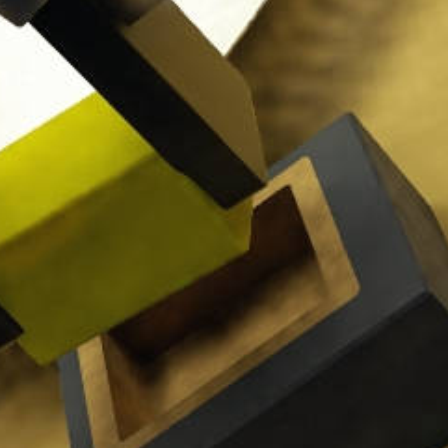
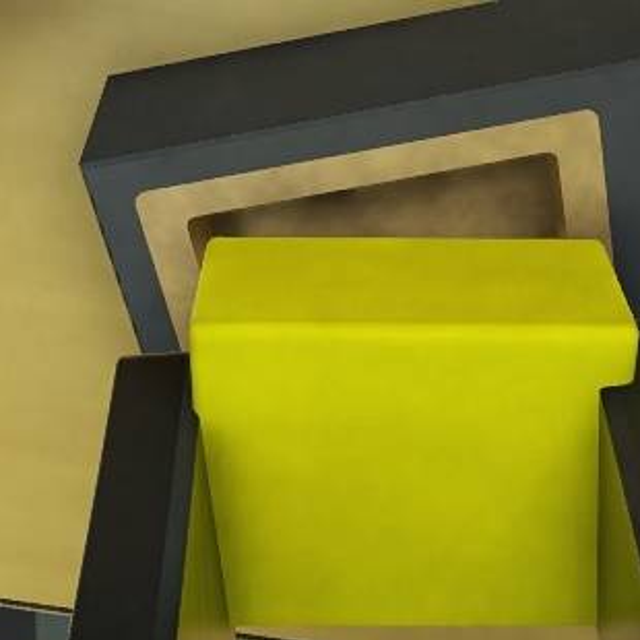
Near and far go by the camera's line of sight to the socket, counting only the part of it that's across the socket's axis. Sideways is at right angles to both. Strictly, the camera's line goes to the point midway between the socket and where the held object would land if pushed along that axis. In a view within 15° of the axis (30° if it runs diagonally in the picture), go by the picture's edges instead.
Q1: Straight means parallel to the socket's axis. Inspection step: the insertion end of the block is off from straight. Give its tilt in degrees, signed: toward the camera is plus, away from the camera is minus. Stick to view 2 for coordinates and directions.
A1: -6°

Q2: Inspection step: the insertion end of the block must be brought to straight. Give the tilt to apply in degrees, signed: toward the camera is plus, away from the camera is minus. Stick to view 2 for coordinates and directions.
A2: 6°

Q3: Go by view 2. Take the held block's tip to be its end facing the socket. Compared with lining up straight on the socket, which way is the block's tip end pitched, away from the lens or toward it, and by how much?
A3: Away from the lens, 6°

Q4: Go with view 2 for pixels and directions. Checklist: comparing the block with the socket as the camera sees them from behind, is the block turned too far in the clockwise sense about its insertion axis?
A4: Yes

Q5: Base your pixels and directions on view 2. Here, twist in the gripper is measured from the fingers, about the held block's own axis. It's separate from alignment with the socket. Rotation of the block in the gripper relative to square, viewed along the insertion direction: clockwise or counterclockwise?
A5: Clockwise

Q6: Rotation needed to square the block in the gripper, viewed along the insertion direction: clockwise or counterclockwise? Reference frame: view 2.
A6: Counterclockwise
